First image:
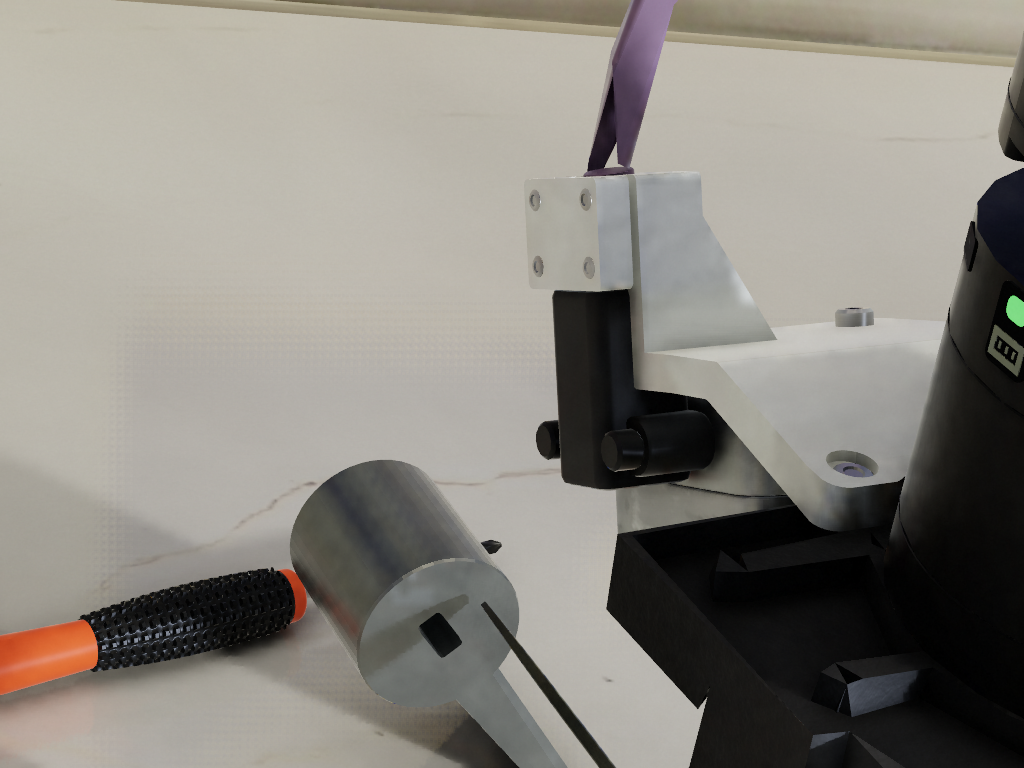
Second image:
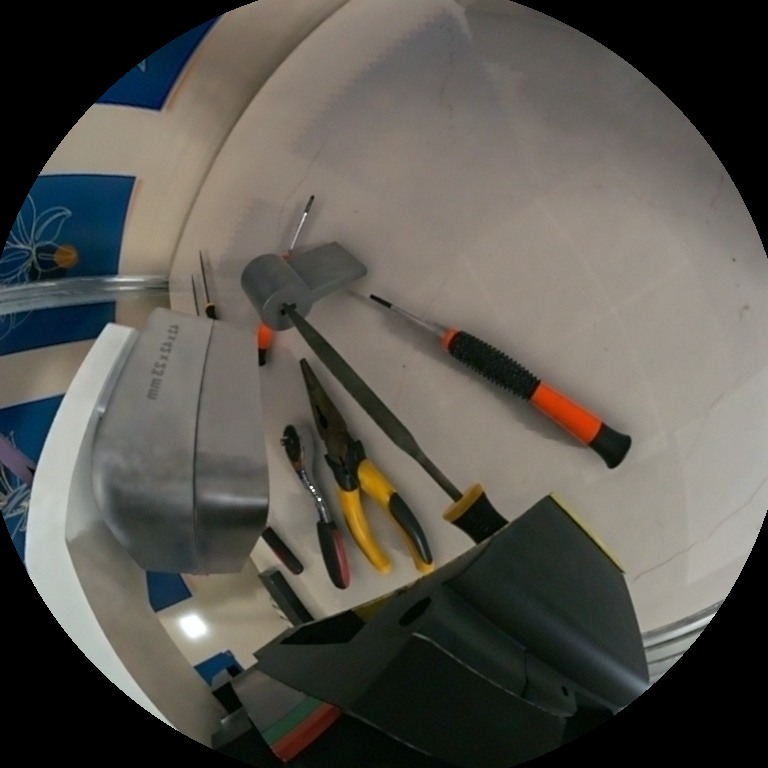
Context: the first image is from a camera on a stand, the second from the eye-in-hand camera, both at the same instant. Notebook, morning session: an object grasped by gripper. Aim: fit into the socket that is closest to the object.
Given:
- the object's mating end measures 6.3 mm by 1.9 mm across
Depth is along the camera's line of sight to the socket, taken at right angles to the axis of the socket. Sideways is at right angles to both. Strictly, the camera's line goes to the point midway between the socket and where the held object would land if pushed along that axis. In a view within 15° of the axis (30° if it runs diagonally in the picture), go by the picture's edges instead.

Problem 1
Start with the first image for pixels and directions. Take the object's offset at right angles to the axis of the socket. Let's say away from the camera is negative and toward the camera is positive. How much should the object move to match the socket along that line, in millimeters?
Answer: -3.1 mm
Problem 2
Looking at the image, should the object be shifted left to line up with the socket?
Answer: Yes
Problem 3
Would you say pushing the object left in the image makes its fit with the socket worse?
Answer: No
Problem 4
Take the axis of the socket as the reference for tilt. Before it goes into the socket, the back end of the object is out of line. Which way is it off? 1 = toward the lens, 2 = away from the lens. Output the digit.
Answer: 2
